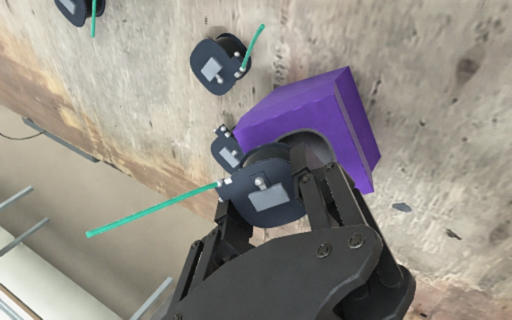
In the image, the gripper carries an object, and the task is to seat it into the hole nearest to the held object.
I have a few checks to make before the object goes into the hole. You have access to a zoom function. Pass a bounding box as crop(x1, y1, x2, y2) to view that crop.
crop(160, 100, 380, 320)
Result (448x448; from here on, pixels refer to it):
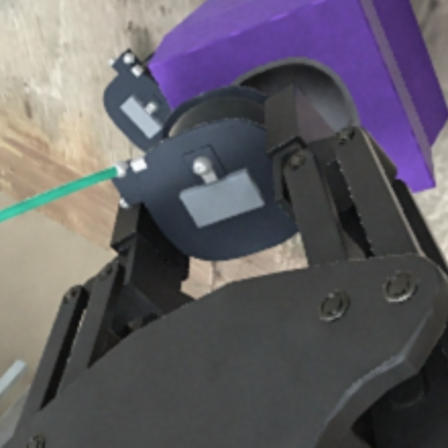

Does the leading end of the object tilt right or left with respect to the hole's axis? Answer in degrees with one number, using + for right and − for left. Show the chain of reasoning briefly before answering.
Leading end at (229, 145)
50 mm back along its center line: (209, 283)
If it were straight, that would be at (188, 284)
The difference has a component of 20.1 px right
At about 5.33 px/mm, that's 20.1 / 5.33 = 3.8 mm
Its rear end leans asin(3.8 / 50) = 4° that way, so its leading end points left
Answer: -4

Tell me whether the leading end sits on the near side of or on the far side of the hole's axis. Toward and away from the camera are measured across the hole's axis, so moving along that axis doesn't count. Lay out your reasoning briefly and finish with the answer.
Leading end at (229, 145), hole at (290, 120)
Gap along the axis ≈ 22.1 mm
Pushed straight in, it lands at (242, 101)
Its miss has a component of 7.1 px to the near side
Scale that way ≈ 3.21 px/mm
Offset = 7.1 / 3.21 = 2.2 mm
Answer: near side

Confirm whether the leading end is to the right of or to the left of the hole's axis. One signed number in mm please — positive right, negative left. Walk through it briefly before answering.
Leading end at (229, 145), hole at (290, 120)
Gap along the axis ≈ 22.1 mm
Pushed straight in, it lands at (242, 101)
Its miss has a component of 50.4 px left
Scale that way ≈ 3.72 px/mm
Offset = 50.4 / 3.72 = 13.5 mm
Answer: -13.5

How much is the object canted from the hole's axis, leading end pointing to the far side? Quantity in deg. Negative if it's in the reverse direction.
2

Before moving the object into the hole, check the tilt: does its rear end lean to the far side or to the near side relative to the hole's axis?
near side
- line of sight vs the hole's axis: 30°
